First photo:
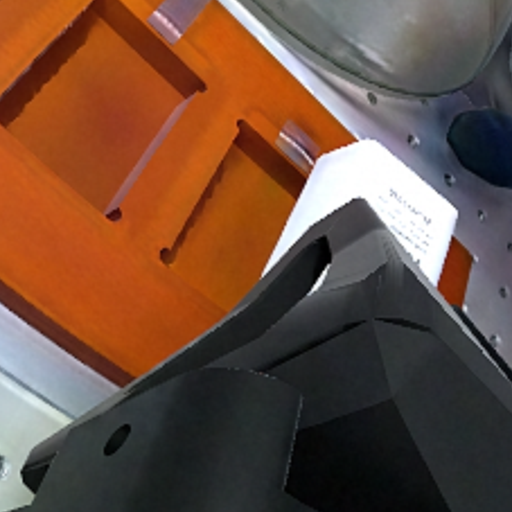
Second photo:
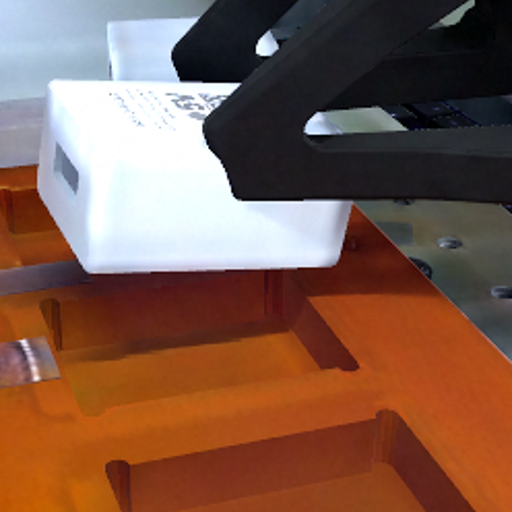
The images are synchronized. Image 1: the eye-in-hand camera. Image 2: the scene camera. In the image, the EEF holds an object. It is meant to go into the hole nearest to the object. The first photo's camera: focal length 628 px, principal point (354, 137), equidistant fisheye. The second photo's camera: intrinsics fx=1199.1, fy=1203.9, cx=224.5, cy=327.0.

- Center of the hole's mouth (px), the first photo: (257, 229)
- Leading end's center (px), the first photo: (329, 268)
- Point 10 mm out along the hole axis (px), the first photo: (282, 220)
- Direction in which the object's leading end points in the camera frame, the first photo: [-0.62, 0.23, 0.75]
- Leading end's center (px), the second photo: (181, 231)
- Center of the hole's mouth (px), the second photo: (192, 333)
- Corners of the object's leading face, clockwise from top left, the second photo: (34, 191), (258, 192), (333, 271), (86, 279)
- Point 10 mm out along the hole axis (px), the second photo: (192, 282)
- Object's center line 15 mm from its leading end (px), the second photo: (195, 153)
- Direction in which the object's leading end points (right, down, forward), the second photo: [-0.18, 0.86, 0.49]
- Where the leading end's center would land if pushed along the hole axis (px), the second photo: (182, 286)
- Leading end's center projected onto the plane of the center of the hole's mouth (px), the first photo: (299, 276)
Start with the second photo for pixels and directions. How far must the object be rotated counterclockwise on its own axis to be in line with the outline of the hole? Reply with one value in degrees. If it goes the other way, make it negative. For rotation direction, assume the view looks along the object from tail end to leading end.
-4
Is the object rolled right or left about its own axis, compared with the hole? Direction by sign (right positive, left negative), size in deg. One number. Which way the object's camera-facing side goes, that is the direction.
4
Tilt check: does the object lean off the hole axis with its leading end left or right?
Left
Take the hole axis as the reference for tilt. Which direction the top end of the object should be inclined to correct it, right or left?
It should be inclined to the left.
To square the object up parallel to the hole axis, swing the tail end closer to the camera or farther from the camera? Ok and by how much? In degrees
1 degree closer
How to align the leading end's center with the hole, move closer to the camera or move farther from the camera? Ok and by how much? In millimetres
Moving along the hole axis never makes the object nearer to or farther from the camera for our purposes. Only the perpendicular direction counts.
17 mm closer
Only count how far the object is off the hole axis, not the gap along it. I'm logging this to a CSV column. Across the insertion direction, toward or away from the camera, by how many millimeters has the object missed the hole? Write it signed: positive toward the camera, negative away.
-17
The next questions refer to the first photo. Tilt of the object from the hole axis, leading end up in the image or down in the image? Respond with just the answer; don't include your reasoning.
Up
